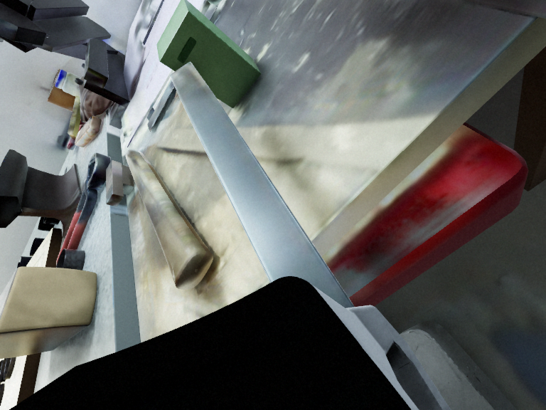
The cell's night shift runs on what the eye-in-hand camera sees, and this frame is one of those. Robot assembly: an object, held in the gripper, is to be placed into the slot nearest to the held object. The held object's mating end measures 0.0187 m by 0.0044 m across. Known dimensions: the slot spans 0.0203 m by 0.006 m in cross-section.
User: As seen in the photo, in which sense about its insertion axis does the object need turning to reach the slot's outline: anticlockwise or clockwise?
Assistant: anticlockwise
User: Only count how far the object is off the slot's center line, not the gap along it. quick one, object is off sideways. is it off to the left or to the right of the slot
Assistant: to the left
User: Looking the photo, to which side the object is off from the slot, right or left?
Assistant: Left
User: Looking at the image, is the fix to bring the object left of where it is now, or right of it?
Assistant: The fix is to bring it right.
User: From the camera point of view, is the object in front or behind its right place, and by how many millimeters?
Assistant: Behind, 2.1 mm
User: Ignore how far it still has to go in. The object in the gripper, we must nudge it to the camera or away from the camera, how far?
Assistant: To the camera, 2.1 mm.
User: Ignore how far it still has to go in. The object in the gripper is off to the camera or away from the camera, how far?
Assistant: Away from the camera, 2.1 mm.
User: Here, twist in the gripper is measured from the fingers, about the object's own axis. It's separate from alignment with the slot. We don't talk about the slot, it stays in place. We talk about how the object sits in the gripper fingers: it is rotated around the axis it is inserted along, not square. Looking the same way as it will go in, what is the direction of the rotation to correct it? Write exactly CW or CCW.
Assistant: CCW
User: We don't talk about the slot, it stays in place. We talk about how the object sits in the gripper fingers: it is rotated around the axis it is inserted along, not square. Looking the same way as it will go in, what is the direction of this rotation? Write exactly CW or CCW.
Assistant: CW
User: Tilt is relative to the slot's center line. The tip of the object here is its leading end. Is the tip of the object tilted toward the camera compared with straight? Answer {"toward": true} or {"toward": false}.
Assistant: {"toward": false}
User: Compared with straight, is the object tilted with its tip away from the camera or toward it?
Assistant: It's tilted with its tip away from the camera.
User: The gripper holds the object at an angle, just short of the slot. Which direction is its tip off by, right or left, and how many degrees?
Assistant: Left, 7.5 degrees
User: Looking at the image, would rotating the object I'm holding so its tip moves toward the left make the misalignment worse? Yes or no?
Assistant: Yes
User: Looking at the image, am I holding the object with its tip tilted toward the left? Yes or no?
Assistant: Yes
